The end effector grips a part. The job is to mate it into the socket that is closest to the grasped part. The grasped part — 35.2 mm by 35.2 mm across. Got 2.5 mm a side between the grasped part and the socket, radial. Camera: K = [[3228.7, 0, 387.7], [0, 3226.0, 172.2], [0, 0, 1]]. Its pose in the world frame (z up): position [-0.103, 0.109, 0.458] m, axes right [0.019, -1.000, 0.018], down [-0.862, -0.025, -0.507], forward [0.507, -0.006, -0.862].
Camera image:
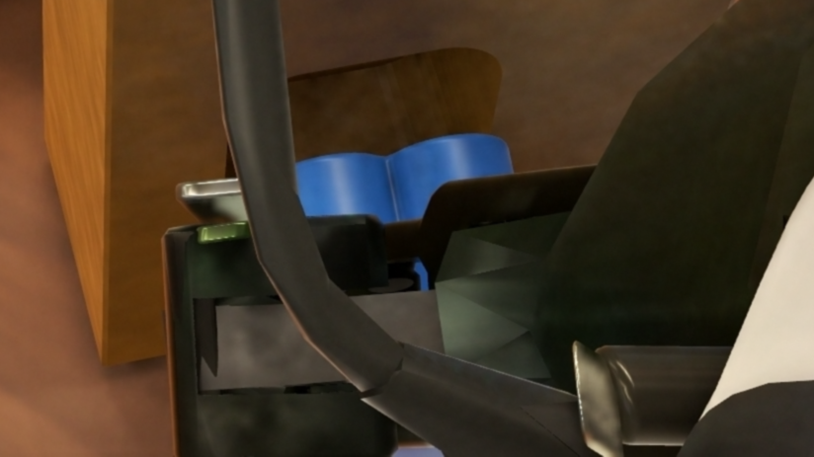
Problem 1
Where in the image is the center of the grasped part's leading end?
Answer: (381,183)
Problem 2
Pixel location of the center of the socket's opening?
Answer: (361,137)
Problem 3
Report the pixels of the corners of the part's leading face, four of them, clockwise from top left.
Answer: (261,163), (512,123), (491,202), (257,240)
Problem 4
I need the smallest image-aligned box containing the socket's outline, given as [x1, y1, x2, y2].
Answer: [220, 36, 510, 233]
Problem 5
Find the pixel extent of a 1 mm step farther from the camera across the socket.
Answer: 3.4
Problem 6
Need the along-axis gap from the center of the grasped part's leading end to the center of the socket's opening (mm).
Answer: 9.2 mm
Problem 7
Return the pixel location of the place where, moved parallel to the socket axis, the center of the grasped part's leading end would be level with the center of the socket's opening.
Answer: (364,130)
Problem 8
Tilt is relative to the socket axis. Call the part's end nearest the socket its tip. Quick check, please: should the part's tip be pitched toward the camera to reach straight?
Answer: No
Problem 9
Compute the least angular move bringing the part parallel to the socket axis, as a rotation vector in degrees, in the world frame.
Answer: [-3, 12, 4]
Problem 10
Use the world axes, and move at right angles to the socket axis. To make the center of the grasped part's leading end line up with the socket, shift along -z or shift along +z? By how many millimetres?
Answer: -z, 1.9 mm
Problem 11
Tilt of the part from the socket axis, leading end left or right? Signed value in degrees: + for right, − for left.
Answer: 6
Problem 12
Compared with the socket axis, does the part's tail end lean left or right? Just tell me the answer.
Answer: left
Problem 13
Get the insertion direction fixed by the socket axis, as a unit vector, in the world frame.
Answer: [0.96, 0.28, 0.00]
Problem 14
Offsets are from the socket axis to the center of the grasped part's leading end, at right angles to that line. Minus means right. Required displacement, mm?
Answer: 0.8 mm
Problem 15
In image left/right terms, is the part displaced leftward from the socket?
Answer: No
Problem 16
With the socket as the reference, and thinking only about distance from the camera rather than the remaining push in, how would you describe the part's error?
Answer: Closer to the camera than the target
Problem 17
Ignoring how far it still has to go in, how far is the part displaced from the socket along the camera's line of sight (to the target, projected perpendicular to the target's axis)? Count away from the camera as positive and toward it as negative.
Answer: -1.8 mm
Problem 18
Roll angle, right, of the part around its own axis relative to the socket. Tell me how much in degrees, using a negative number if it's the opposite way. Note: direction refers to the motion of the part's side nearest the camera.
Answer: -4
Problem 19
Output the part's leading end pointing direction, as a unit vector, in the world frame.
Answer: [0.96, 0.21, 0.21]
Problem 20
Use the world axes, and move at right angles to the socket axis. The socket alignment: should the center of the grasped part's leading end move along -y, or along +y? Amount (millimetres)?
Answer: +y, 0.4 mm
